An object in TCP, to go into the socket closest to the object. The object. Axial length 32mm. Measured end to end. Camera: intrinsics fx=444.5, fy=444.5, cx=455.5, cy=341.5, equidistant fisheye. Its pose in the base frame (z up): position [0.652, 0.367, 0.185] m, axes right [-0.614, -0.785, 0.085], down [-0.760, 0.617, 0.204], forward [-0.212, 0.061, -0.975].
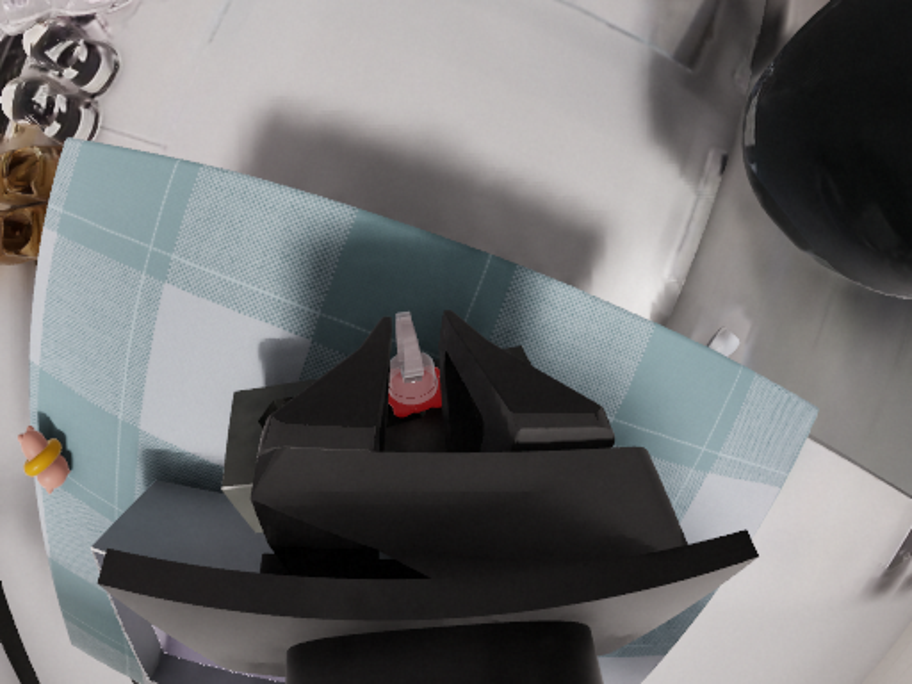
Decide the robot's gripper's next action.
Shift the object 7.9 mm left and 1.8 mm closer to the camera. Then guide it straight in.

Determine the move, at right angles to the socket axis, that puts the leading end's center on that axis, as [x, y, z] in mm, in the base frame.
[3.5, 7.0, 2.1]

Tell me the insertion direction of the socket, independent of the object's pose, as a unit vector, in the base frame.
[-0.71, 0.51, -0.49]

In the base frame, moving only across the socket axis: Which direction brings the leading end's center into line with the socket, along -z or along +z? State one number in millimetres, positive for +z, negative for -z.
+2.1

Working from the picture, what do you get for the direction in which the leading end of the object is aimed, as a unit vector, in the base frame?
[-0.72, 0.50, -0.48]
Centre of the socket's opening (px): (392, 400)
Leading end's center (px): (414, 392)
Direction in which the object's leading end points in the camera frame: [0.01, 0.75, 0.66]

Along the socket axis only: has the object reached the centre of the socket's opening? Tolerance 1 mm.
Yes
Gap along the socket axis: 0.7 mm
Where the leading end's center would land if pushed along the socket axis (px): (414, 394)
